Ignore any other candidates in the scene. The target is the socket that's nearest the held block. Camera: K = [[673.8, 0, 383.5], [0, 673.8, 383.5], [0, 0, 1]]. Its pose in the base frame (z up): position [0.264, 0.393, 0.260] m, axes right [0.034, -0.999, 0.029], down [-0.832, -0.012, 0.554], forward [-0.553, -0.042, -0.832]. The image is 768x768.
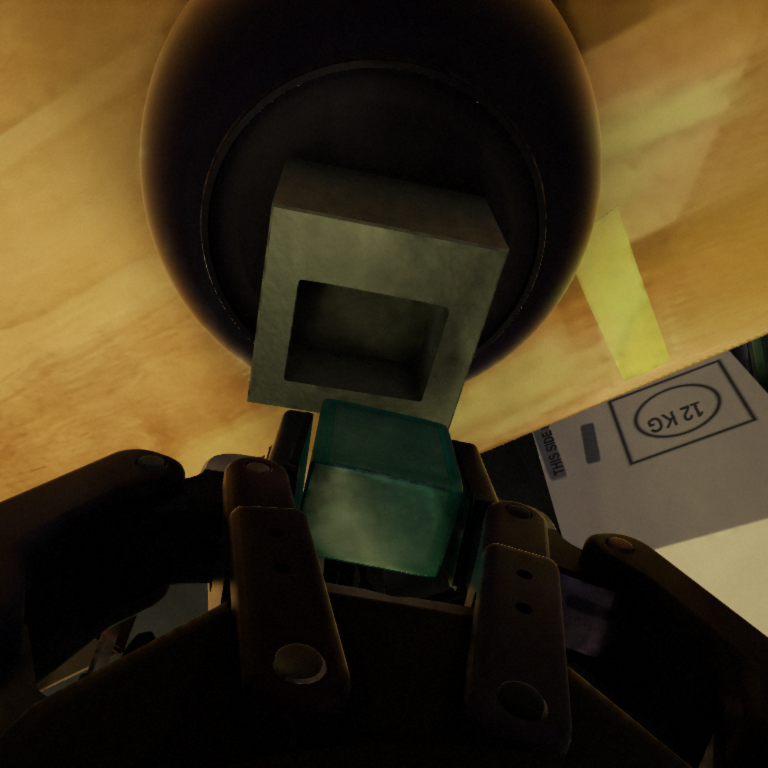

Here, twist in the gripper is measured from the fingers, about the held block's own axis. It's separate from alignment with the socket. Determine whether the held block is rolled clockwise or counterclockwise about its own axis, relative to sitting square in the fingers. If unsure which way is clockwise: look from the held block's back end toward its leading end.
Clockwise

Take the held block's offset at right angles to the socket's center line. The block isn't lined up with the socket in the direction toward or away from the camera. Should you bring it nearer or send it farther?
Nearer

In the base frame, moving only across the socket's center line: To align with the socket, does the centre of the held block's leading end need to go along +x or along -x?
+x

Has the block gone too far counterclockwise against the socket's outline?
No

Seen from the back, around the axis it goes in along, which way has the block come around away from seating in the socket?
Clockwise

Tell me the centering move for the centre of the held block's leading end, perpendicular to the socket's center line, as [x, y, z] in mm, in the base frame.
[23.2, 3.3, 0.0]

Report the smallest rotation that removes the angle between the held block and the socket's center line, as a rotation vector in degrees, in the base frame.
[1, -14, 0]

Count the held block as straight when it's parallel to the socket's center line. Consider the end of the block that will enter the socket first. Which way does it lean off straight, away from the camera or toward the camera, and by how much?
Away from the camera, 14°

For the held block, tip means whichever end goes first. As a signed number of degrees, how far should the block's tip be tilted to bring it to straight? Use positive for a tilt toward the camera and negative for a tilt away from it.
+14°
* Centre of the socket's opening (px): (364,344)
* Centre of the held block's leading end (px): (375,451)
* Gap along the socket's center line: 16.4 mm
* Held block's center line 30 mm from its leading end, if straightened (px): (378,536)
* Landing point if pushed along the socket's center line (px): (374,415)
